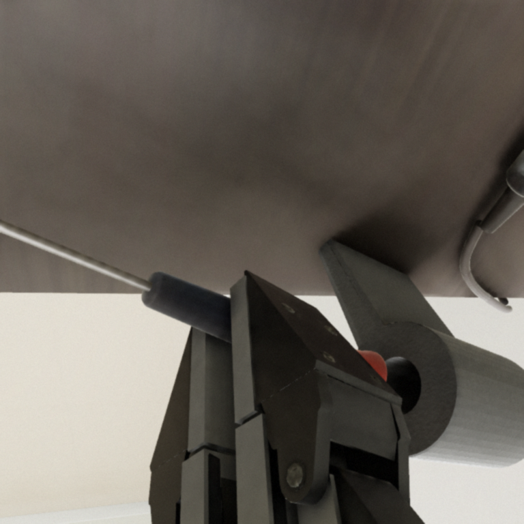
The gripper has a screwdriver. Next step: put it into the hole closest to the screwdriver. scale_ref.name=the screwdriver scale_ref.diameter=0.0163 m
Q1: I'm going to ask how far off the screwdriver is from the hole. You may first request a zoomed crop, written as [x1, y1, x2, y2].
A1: [310, 340, 430, 460]
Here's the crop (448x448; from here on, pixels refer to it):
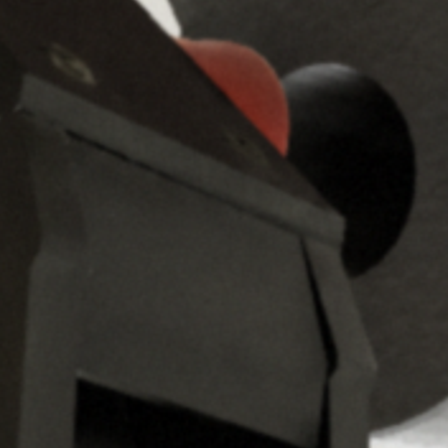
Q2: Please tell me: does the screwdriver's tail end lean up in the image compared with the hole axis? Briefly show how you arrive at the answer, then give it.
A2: Leading end at (214, 136)
10 mm back along its center line: (139, 105)
If it were straight, that would be at (136, 116)
The difference has a component of 11.2 px up in the image
At about 12.22 px/mm, that's 11.2 / 12.22 = 0.9 mm
Its tail end leans asin(0.9 / 10) = 5° that way, so its leading end points down in the image
Answer: yes
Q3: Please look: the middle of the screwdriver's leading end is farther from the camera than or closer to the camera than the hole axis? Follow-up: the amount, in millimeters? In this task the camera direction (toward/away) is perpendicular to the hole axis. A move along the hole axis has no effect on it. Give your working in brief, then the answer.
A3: Leading end at (214, 136), hole at (321, 172)
Gap along the axis ≈ 7.8 mm
Pushed straight in, it lands at (272, 151)
Its miss has a component of 52.1 px farther from the camera
Scale that way ≈ 9.48 px/mm
Offset = 52.1 / 9.48 = 5.5 mm
Answer: farther, 5.5 mm
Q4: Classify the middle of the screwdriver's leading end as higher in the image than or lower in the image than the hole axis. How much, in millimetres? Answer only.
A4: higher, 0.7 mm
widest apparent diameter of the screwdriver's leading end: 190 px
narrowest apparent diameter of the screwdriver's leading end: 149 px
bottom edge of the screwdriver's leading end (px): (189, 230)
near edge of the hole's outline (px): (414, 196)
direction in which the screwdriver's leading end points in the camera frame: [0.75, 0.39, 0.54]
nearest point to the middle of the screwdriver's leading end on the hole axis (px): (263, 157)
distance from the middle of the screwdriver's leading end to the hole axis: 5.5 mm
